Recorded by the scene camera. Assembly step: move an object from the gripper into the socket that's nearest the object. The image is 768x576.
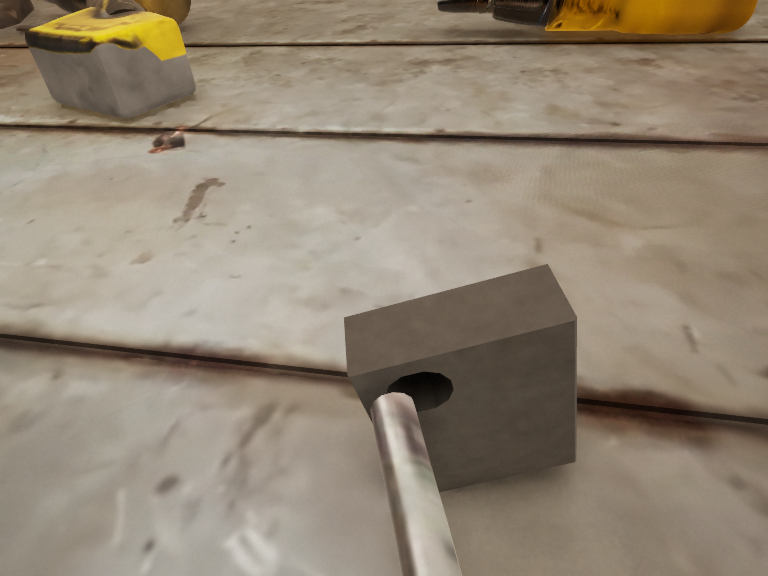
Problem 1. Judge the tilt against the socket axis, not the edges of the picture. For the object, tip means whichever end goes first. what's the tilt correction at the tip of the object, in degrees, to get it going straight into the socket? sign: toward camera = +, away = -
+4°
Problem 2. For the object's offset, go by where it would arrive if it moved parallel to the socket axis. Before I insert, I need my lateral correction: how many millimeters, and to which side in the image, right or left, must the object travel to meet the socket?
6 mm, right
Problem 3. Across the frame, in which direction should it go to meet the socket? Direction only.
right
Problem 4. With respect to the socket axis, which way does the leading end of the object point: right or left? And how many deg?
1° left
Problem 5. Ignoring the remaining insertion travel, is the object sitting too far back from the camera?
No.
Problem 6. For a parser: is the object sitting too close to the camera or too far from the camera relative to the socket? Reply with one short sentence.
It is too close to the camera.
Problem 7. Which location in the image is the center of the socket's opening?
[419, 393]
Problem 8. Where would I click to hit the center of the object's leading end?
[392, 406]
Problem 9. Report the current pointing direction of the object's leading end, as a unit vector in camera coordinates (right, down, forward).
[-0.10, -0.61, 0.79]
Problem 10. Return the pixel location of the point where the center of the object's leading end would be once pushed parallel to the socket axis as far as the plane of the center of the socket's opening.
[389, 386]
